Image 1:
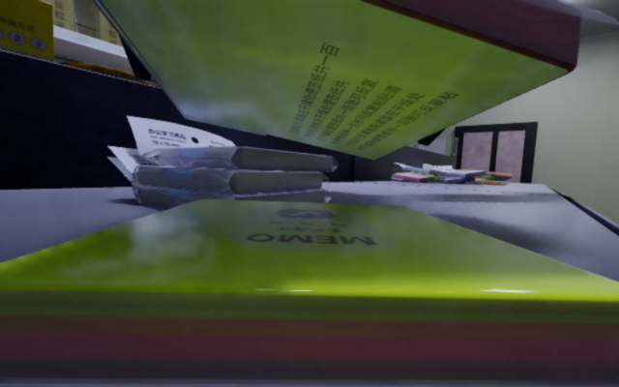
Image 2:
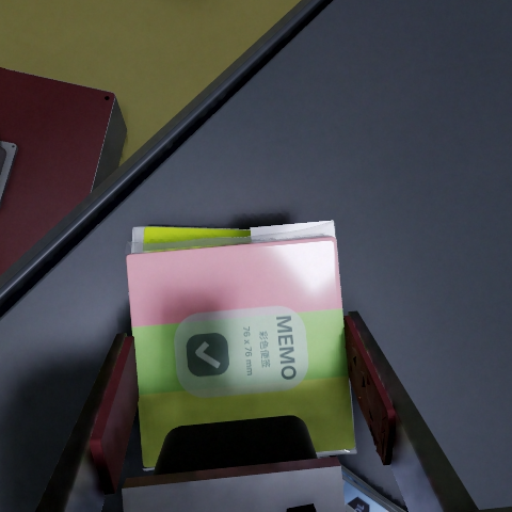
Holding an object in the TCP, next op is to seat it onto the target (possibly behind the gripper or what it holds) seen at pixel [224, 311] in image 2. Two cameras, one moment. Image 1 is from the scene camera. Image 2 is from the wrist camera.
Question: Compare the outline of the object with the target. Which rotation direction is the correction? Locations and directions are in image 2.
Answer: Clockwise

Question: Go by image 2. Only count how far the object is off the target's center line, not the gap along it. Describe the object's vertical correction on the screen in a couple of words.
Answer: Move it up

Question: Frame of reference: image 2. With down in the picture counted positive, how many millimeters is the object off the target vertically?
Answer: 11 mm

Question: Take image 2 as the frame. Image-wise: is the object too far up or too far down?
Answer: Too far down

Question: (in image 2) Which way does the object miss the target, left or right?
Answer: right

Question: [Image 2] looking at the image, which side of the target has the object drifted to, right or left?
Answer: right

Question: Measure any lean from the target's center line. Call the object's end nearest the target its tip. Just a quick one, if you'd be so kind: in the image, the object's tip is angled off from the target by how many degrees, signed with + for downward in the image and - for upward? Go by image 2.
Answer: -10°

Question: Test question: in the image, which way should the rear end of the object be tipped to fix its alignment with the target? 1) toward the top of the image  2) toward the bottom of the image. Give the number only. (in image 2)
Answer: 1

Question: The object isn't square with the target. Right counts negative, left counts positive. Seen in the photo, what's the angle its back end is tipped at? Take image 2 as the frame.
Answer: 9°

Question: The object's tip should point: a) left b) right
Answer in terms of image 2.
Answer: a
